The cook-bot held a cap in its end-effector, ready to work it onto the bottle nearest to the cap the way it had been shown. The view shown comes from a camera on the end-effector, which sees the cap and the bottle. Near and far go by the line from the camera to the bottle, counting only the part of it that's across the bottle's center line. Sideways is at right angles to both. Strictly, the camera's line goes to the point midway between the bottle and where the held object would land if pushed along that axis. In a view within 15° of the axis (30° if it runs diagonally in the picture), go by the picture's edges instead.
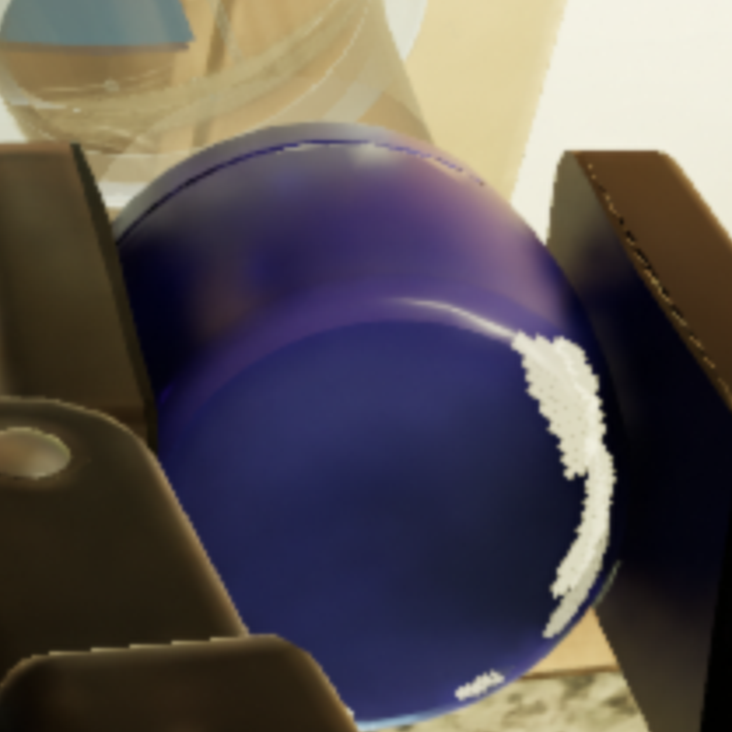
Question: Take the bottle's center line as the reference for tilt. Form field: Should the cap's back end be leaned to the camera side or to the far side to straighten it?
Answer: The back end should be leaned 21° to the far side.
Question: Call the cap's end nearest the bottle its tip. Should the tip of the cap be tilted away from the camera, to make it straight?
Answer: No
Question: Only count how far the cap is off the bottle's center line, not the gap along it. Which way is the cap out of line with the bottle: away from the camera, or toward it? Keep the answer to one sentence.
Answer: It is out of line away from the camera.
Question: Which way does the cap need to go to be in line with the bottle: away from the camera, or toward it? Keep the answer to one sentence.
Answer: It needs to go toward the camera.
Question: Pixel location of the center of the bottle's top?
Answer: (260, 217)
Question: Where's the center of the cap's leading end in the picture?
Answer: (302, 340)
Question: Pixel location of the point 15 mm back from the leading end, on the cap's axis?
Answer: (351, 464)
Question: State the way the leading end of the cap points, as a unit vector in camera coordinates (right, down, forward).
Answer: [-0.04, -0.40, 0.91]
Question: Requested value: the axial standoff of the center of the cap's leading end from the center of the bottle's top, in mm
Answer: 8.9
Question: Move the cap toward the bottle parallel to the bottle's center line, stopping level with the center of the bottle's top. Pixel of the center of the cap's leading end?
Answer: (262, 238)
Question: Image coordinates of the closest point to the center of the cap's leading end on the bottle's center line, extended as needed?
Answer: (300, 320)
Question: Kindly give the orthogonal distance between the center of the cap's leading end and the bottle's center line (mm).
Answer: 1.8
